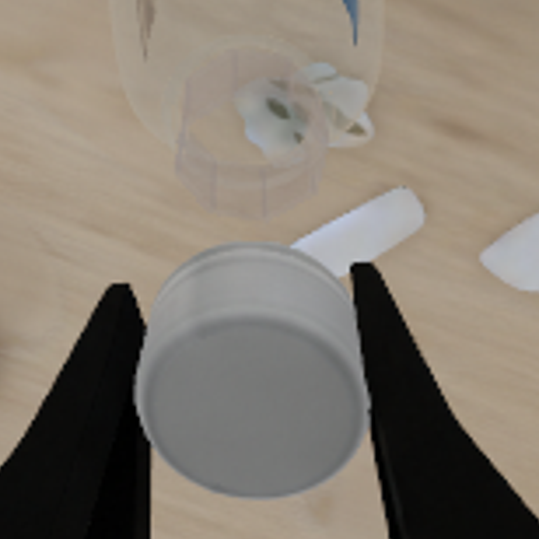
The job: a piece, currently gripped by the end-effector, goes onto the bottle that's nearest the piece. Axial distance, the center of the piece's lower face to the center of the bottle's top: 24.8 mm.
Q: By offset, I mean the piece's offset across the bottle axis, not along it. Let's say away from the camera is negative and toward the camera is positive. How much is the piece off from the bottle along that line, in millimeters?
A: -15.3 mm
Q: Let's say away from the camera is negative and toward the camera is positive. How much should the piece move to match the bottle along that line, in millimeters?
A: +15.3 mm
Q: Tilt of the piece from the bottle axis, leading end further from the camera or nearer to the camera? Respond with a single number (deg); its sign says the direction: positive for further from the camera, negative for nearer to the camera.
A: 8
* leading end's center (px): (253, 324)
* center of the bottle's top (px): (250, 158)
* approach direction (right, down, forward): [0.09, -0.48, 0.87]
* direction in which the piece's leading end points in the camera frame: [0.13, -0.35, 0.93]
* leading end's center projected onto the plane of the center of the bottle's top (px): (251, 231)
